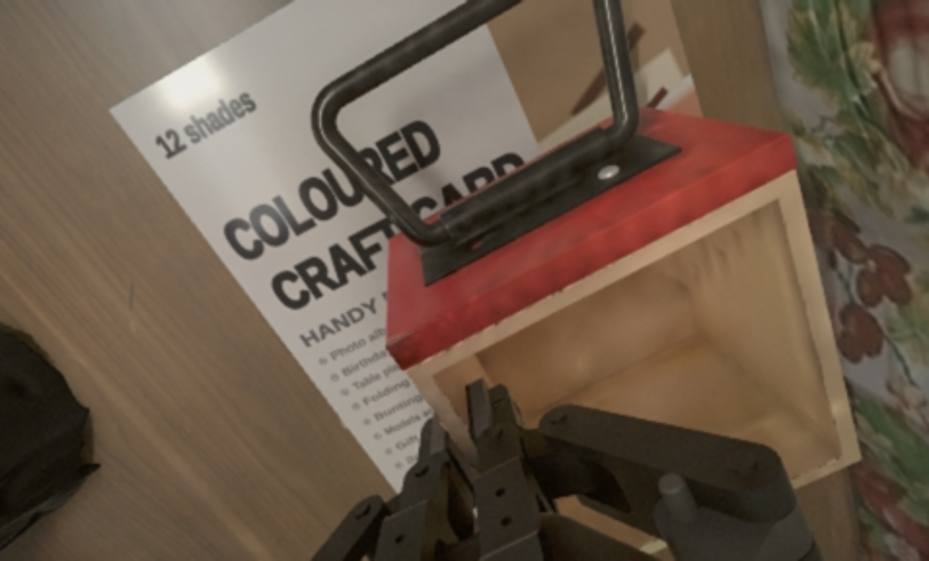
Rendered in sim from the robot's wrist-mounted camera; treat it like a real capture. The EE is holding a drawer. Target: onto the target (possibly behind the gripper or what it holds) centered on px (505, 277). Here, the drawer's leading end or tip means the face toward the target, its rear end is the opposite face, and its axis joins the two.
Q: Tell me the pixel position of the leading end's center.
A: (562, 287)
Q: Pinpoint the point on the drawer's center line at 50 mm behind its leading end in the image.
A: (603, 342)
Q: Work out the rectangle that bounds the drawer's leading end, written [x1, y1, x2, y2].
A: [387, 103, 713, 430]
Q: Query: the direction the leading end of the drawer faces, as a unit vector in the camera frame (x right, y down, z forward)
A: [-0.10, -0.40, 0.91]
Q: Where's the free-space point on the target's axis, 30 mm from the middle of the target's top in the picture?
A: (519, 304)
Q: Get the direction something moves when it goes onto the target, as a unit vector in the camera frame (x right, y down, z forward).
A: [-0.10, -0.37, 0.92]
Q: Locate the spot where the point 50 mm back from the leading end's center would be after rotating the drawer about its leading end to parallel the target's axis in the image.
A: (602, 339)
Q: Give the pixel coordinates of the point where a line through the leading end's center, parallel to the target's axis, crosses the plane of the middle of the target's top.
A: (557, 281)
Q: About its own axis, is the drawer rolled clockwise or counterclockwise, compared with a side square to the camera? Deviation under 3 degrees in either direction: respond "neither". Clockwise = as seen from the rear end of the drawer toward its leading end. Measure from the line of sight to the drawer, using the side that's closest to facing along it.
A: clockwise
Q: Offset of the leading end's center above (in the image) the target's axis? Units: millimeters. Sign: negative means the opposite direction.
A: -3
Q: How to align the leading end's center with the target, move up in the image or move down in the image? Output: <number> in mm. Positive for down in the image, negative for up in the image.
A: -3
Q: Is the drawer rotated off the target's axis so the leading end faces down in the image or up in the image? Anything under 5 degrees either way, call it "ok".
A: ok
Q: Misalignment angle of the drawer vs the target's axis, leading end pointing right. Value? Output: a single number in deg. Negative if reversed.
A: -0.3
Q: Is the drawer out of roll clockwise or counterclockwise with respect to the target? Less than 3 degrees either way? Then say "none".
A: none
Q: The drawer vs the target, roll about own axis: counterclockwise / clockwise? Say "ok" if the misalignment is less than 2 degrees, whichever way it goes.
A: ok
